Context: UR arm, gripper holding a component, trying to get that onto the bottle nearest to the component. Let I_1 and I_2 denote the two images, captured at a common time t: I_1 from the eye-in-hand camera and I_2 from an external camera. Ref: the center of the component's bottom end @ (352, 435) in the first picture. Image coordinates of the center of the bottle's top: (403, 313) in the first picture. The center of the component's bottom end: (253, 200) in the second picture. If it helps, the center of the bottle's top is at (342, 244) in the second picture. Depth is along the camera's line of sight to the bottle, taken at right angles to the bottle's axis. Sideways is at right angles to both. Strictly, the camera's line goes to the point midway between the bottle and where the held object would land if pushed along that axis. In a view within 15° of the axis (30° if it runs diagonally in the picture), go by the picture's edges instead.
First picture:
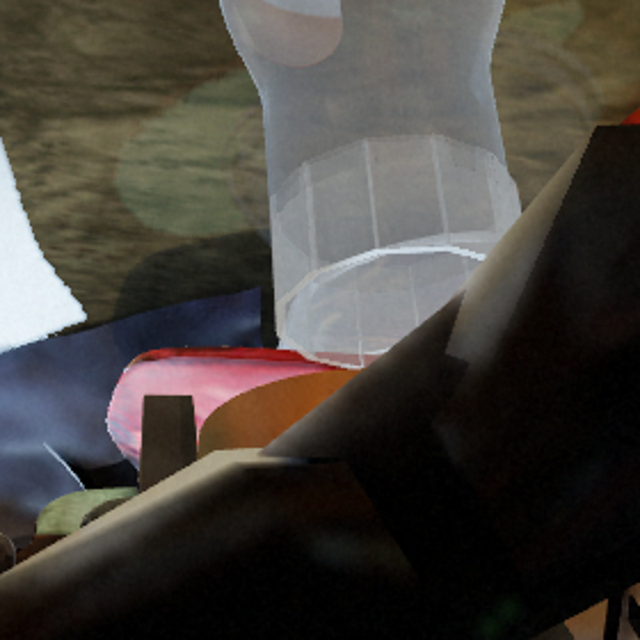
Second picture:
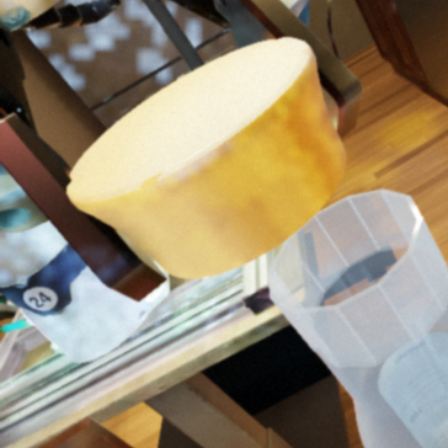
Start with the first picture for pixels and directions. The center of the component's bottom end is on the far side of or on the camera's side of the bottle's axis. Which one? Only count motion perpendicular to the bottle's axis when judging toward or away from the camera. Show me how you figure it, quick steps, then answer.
The first picture: leading end at (352, 435), bottle at (403, 313)
The second picture: leading end at (253, 200), bottle at (342, 244)
Let g be the gap along the axis, d the offset away from the first picture's camera, and s the offset to the right in the first picture
s ≈ -9.5 mm
In the first picture it looks 16.9 mm out along the axis: 0.88 g + 0.48 d + 0.01 s = 16.9
In the second picture it looks 18.5 mm out along the axis: 0.83 g - 0.49 d + 0.25 s = 18.5
Solving: g = 22.1 mm, d = -5.1 mm
Answer: camera's side
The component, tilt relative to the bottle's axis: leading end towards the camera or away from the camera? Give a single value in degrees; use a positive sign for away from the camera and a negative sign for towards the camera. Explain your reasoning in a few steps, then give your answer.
Leading end at (352, 435)
10 mm back along its center line: (357, 500)
If it were straight, that would be at (357, 500)
The difference has a component of 0.0 px away from the camera
At about 2.41 px/mm, that's 0.0 / 2.41 = 0.0 mm
Its back end leans asin(0.0 / 10) = 0° that way
Answer: 0
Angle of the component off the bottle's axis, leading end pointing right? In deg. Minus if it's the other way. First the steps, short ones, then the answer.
Leading end at (352, 435)
10 mm back along its center line: (357, 500)
If it were straight, that would be at (357, 500)
The difference has a component of 0.2 px left
At about 7.1 px/mm, that's 0.2 / 7.1 = 0.0 mm
Its back end leans asin(0.0 / 10) = 0° that way
Answer: 0
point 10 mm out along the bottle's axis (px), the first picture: (409, 370)
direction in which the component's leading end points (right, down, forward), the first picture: [0.01, -0.87, 0.50]
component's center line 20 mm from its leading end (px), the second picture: (196, 123)
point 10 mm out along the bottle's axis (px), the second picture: (322, 214)
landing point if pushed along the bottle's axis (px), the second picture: (304, 269)
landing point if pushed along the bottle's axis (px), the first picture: (340, 304)
